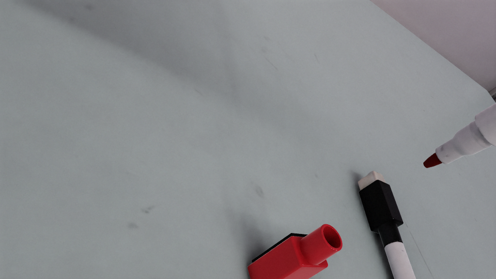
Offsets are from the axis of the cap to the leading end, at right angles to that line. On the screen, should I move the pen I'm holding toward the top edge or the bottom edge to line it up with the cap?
bottom
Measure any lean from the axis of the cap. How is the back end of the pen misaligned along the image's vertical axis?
Tilted down
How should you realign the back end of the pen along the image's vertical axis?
Tilt it up
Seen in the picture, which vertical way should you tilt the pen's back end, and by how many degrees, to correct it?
Up, 4°
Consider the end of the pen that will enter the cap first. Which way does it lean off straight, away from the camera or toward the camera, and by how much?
Away from the camera, 8°
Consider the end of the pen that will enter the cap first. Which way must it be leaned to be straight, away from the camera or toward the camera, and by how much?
Toward the camera, 8°
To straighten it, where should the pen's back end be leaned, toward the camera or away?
It should be leaned away from the camera.
